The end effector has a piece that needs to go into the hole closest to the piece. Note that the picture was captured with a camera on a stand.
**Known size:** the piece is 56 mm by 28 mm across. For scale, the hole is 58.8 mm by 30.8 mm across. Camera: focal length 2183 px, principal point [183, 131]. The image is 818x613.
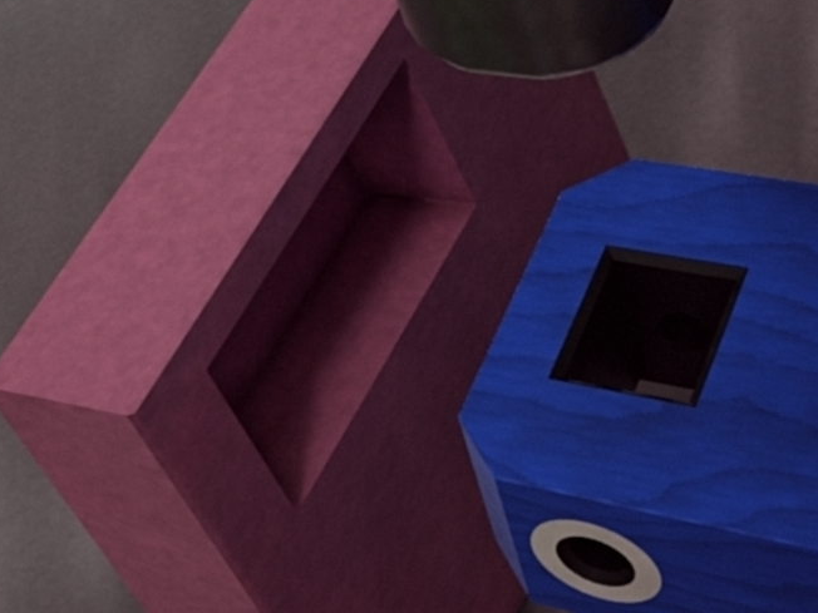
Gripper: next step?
Swing the piece's back end 10° toward the camera, pivoting on its leading end. Move the piece 7.8 mm up in the image and 10.8 mm toward the camera. Then guide it straight in.
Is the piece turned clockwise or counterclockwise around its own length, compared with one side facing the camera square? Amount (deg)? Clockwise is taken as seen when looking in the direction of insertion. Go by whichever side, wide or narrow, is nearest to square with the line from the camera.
Clockwise, 36°
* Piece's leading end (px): [528, 364]
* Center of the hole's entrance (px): [351, 281]
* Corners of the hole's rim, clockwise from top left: [404, 57], [476, 205], [296, 513], [206, 369]
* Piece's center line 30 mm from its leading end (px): [744, 406]
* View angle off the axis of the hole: 55°
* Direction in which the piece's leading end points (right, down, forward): [-0.86, -0.13, 0.49]
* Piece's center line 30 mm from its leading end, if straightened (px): [731, 397]
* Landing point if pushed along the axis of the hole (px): [386, 341]
